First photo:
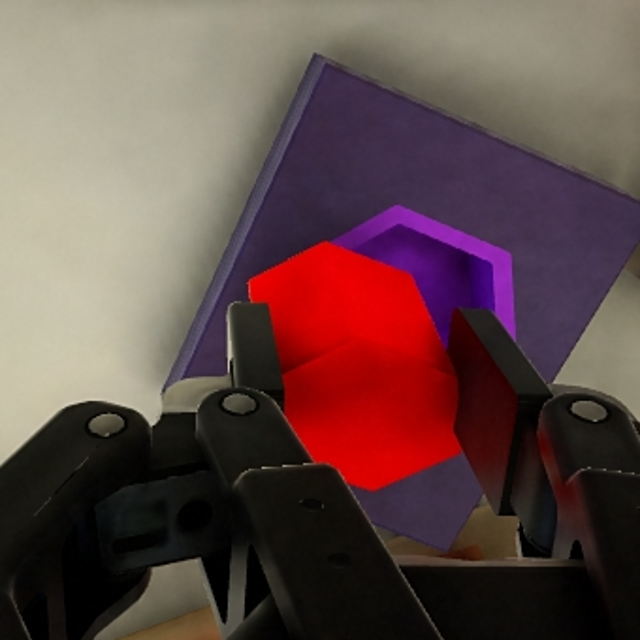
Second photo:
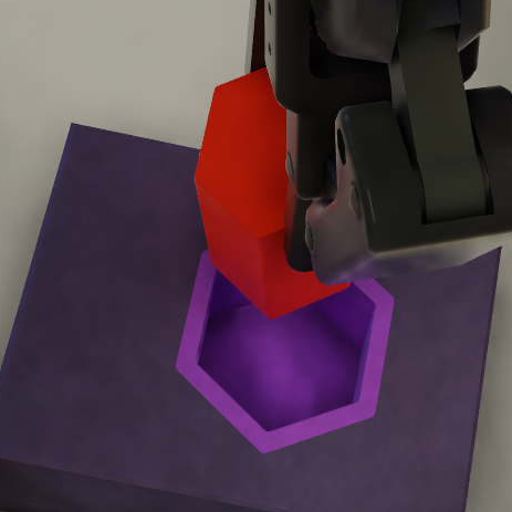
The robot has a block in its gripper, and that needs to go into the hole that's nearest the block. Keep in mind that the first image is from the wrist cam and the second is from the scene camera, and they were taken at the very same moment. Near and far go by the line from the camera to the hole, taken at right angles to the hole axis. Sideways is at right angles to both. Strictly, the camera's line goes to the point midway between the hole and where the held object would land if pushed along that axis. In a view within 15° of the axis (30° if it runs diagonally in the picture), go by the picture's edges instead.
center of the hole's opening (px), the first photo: x=406, y=308
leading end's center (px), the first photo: x=333, y=310
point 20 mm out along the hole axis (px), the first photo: x=424, y=341
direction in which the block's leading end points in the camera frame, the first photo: [-0.01, -0.50, 0.87]
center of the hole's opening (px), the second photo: x=287, y=332
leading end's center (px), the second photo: x=288, y=232
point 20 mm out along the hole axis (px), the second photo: x=297, y=286
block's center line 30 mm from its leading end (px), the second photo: x=280, y=166
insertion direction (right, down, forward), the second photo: [-0.16, 0.54, 0.83]
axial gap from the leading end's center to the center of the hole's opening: 10.4 mm
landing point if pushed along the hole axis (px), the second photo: x=283, y=256
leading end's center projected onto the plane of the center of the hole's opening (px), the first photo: x=328, y=294
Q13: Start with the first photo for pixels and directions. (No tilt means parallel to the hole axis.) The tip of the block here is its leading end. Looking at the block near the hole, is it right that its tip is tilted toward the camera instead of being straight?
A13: Yes
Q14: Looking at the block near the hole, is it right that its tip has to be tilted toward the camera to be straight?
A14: No
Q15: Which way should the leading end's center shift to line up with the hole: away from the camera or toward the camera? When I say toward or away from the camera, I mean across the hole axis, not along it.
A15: away
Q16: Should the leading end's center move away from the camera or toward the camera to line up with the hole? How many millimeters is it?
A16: away, 10.7 mm
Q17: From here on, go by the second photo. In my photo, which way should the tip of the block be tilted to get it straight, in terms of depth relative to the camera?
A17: Toward the camera
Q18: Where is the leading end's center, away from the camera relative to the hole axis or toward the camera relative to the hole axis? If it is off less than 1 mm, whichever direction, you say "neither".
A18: away
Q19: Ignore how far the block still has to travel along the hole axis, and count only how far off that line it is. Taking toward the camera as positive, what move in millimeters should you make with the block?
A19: 18.1 mm
